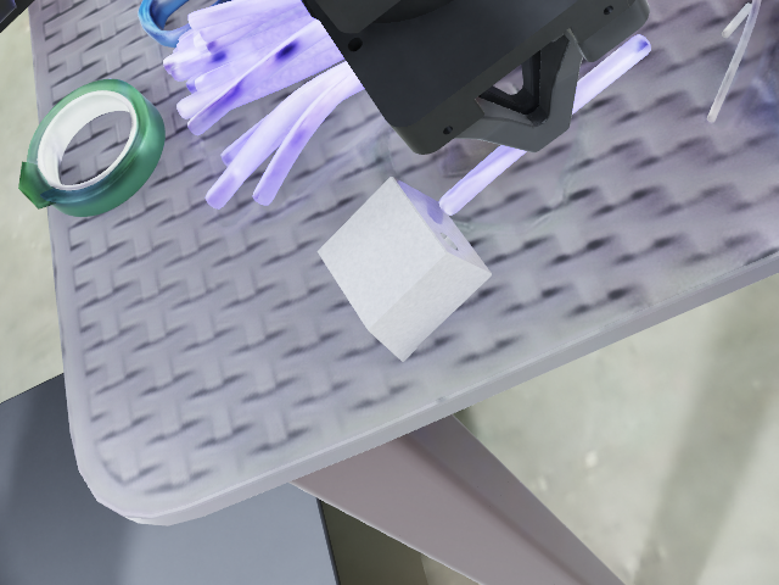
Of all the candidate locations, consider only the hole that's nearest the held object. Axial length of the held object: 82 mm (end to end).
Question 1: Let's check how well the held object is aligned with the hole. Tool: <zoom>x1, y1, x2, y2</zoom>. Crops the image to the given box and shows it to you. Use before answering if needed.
<zoom>390, 140, 530, 280</zoom>
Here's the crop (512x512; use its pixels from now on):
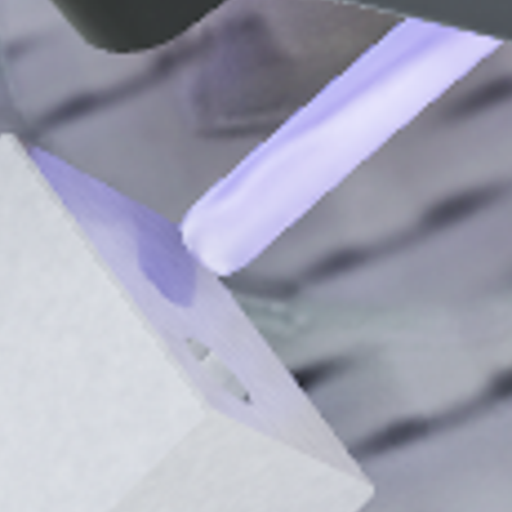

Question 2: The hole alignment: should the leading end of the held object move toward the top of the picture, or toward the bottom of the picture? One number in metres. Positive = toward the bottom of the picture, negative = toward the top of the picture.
0.0085

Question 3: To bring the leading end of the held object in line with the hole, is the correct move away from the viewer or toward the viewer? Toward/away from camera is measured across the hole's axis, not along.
Toward

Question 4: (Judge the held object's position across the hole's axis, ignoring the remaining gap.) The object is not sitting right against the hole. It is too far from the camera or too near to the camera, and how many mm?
Too far from the camera, by 3.9 mm.

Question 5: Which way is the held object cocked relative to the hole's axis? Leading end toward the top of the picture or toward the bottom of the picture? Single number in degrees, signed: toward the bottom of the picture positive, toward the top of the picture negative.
-5

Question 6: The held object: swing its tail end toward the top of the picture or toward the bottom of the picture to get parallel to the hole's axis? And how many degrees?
5 deg up

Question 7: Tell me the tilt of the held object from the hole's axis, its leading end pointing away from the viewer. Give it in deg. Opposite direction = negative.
-4

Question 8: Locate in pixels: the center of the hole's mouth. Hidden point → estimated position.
[218, 370]

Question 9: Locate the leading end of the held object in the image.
[195, 256]

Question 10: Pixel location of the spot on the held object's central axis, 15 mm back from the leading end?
[326, 146]

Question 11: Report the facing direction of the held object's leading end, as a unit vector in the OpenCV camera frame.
[-0.75, 0.62, 0.21]

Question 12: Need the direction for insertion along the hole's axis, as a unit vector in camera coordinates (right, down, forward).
[-0.68, 0.67, 0.28]

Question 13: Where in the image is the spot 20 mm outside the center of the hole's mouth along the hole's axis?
[380, 211]

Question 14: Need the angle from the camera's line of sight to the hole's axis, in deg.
77

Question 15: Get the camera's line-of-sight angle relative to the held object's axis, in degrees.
82

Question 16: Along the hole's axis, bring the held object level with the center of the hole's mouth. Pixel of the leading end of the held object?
[157, 293]

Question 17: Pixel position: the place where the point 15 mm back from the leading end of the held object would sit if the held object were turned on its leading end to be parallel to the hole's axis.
[315, 136]

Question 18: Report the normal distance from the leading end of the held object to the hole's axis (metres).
0.0094
